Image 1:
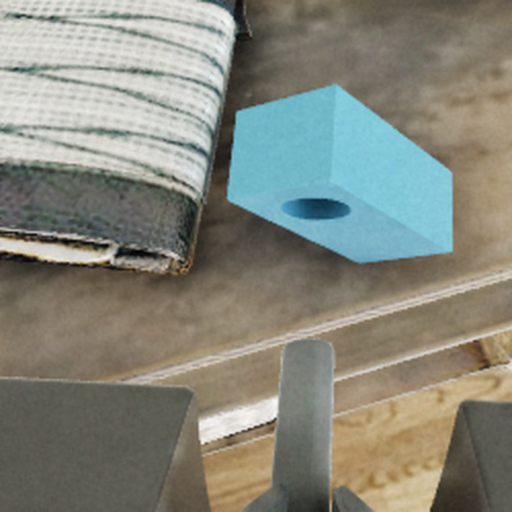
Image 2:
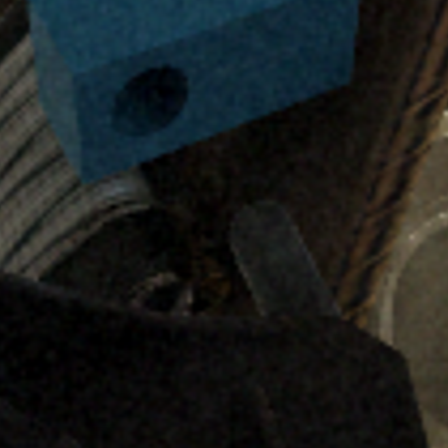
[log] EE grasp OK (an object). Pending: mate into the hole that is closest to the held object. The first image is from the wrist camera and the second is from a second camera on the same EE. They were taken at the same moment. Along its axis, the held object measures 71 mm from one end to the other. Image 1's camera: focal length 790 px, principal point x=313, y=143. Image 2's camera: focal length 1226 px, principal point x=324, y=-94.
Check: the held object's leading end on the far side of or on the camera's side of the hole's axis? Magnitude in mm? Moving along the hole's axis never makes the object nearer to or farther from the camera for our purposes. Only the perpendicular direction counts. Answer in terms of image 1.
Far side, 6.7 mm
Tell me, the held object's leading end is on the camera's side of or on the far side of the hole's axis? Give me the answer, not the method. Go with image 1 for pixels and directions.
Far side
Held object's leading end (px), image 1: x=308, y=343
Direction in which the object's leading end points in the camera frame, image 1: [0.05, -0.83, 0.55]
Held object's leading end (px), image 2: x=255, y=221
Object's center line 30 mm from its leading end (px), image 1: x=300, y=492
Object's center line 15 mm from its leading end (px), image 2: x=289, y=290
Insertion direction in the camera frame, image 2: [-0.50, -0.55, 0.67]
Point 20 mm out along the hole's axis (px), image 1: x=309, y=298
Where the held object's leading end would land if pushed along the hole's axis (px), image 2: x=180, y=105
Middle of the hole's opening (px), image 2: x=150, y=102
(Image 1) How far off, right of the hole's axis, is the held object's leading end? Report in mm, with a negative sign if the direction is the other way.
0.4
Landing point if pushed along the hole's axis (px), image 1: x=316, y=218
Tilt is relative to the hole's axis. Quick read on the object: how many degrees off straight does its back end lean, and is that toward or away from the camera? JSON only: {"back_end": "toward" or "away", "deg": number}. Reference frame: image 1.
{"back_end": "toward", "deg": 9.7}
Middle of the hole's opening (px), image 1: x=315, y=209
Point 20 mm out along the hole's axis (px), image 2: x=201, y=183
